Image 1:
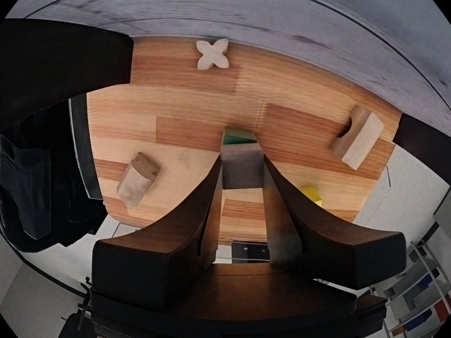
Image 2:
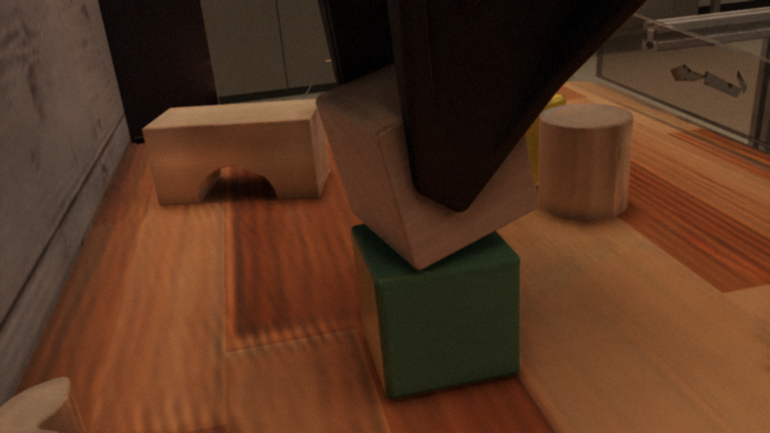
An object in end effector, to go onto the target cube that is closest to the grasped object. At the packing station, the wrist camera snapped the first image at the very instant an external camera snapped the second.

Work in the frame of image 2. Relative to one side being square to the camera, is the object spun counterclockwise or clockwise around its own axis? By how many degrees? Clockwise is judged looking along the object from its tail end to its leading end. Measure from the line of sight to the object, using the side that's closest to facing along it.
counterclockwise, 24°
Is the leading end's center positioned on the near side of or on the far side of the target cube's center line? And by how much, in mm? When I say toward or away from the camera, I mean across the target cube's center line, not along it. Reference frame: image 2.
far side, 4.3 mm
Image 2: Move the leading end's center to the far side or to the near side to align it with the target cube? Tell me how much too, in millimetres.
near side, 4.3 mm
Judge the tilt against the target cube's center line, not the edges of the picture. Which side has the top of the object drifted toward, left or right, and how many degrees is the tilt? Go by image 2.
Left, 10°
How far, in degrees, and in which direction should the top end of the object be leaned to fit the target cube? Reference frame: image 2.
10° to the right
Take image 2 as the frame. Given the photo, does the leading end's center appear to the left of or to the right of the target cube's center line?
right
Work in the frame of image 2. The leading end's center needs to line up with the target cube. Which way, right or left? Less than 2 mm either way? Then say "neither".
left
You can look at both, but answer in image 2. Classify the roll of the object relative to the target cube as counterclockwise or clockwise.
counterclockwise
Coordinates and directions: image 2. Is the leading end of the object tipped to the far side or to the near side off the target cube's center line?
far side
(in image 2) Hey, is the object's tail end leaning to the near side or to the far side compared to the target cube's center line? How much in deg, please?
near side, 7°
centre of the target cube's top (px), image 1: (237, 153)
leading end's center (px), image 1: (241, 160)
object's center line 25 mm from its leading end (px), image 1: (242, 169)
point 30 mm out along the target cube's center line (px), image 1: (240, 171)
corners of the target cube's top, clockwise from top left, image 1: (224, 135), (257, 140), (249, 170), (218, 166)
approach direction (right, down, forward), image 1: [0.00, -0.50, 0.86]
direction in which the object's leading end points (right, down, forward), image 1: [0.04, -0.31, 0.95]
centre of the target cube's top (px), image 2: (429, 238)
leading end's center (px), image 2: (441, 212)
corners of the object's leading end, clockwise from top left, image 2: (353, 217), (461, 164), (540, 208), (416, 273)
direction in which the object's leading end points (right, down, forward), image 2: [0.25, 0.83, 0.50]
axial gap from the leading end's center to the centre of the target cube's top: 3.9 mm
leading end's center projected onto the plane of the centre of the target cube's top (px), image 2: (442, 229)
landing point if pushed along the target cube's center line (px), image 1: (240, 158)
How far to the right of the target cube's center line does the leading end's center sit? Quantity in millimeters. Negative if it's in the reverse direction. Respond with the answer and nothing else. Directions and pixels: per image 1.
+1.9
